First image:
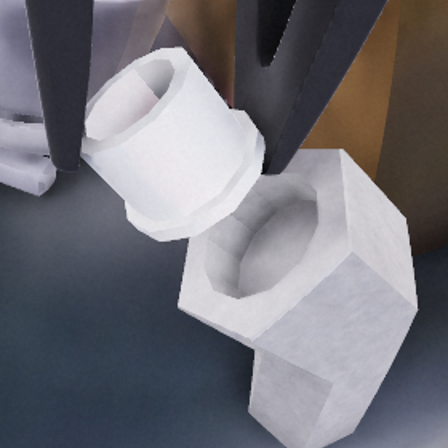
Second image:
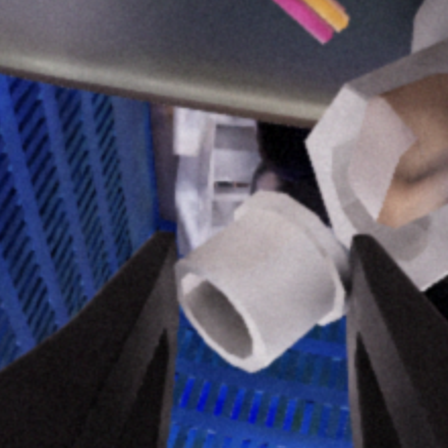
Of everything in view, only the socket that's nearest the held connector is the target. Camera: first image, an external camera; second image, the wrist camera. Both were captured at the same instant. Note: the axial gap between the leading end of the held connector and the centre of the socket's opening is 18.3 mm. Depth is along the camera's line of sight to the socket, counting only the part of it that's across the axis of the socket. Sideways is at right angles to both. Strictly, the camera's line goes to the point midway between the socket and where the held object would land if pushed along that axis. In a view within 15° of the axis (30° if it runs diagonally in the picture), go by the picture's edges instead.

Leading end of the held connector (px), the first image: x=196, y=176
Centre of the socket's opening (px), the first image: x=258, y=232
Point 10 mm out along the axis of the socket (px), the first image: x=221, y=204
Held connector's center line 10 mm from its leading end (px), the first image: x=158, y=132
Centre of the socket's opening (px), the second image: x=377, y=196
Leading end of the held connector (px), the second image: x=297, y=255
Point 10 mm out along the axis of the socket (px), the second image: x=332, y=221
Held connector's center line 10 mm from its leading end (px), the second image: x=251, y=290
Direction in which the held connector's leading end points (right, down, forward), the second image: [0.70, -0.38, 0.61]
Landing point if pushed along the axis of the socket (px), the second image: x=382, y=207
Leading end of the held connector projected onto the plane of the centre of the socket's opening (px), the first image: x=267, y=231
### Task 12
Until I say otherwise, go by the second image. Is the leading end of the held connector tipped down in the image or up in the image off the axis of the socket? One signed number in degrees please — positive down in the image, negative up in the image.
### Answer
-9
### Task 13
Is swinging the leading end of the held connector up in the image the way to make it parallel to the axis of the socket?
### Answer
No
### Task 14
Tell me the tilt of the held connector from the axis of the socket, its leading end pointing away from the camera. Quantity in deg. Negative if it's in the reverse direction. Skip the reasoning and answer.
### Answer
4
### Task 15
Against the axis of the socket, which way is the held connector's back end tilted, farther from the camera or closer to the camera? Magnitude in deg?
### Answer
4° closer
